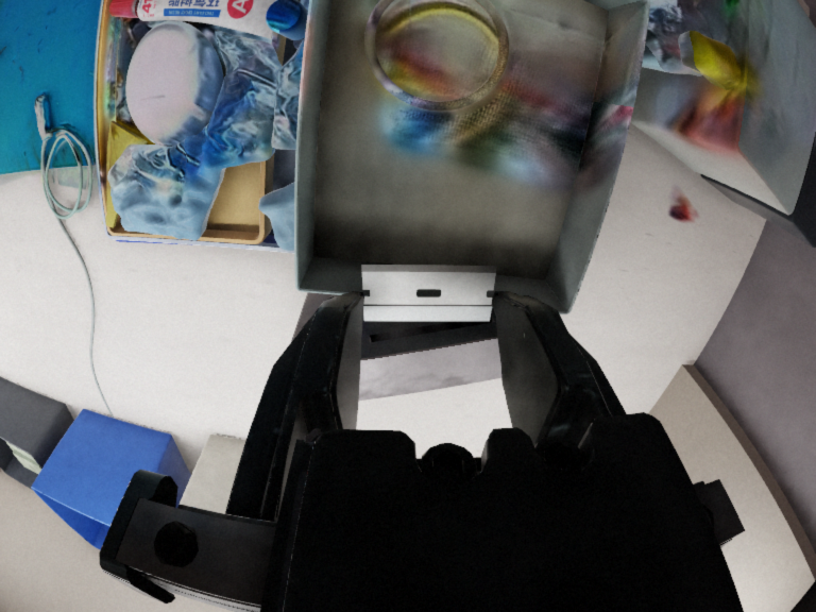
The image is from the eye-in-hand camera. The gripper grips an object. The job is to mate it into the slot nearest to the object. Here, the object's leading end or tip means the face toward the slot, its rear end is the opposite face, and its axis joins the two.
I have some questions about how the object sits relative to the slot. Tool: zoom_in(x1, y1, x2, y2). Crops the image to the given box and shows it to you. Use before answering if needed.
zoom_in(330, 170, 590, 430)
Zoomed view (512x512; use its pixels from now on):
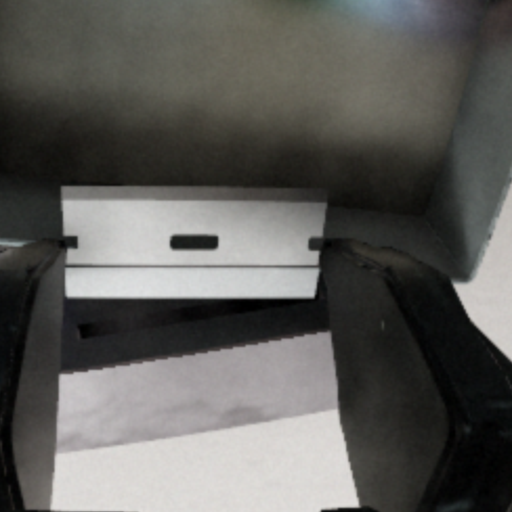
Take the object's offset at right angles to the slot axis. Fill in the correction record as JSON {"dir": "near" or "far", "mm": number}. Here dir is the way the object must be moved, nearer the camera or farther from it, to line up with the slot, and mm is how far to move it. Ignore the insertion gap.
{"dir": "far", "mm": 5.3}
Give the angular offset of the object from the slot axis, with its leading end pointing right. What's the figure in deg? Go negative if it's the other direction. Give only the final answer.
-9.4
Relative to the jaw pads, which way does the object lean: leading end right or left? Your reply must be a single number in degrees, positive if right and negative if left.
0.6
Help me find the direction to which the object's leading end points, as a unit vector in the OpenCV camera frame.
[-0.01, 0.84, 0.55]
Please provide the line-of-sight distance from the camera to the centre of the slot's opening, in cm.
12.1 cm
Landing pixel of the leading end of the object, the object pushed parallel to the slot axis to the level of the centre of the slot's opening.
[196, 332]
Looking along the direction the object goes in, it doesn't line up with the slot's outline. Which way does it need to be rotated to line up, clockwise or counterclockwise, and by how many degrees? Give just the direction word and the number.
counterclockwise 3.1
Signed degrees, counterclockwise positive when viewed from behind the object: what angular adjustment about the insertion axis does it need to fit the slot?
+3.1
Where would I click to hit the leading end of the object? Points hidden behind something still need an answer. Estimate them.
[191, 297]
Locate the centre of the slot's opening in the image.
[199, 312]
